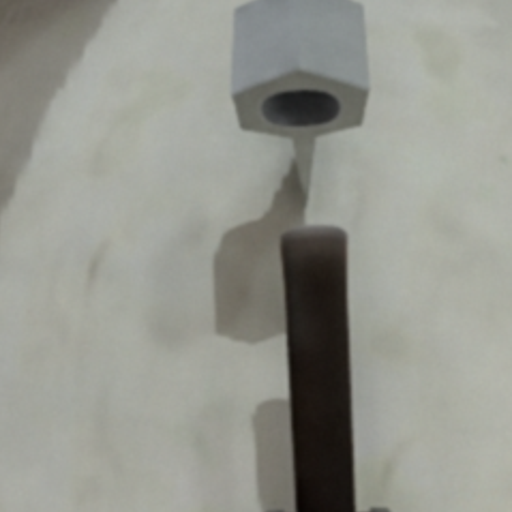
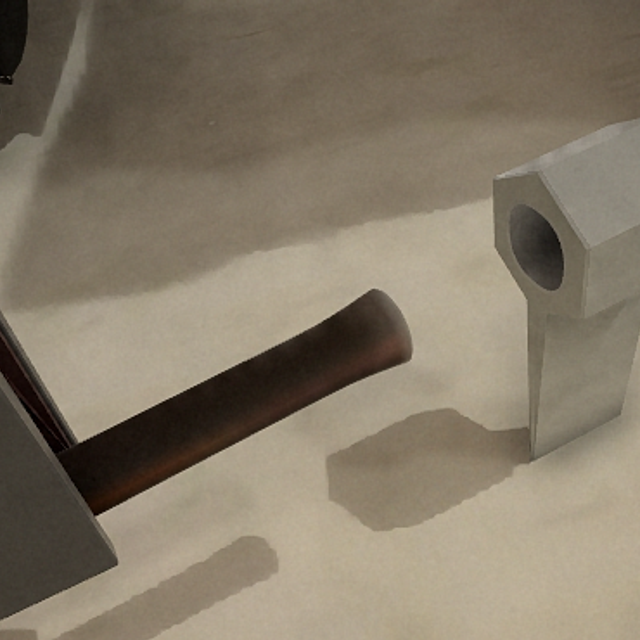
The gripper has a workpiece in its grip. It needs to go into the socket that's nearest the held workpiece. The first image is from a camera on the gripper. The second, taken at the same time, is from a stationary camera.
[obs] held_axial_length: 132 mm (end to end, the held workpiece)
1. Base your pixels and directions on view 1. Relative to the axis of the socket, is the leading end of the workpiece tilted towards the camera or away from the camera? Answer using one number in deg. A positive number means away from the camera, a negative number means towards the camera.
-1

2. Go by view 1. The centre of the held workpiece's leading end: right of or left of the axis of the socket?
Right

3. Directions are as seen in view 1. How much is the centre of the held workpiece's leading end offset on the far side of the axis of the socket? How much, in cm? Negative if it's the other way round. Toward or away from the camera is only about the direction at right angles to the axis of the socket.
-0.01
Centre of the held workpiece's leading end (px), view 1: (313, 230)
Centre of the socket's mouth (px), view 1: (300, 109)
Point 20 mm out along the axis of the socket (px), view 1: (302, 203)
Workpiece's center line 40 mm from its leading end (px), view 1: (323, 461)
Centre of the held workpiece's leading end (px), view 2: (397, 321)
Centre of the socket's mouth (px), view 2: (535, 248)
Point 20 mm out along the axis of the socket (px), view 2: (423, 301)
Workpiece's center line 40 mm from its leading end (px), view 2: (149, 447)
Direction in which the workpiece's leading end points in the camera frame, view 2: [0.88, -0.46, 0.16]
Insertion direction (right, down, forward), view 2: [0.88, -0.44, 0.16]
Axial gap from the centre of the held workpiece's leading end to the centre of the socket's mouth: 2.52 cm
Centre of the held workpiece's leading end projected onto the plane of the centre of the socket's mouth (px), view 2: (541, 252)
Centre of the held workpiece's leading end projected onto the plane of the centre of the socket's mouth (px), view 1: (310, 108)
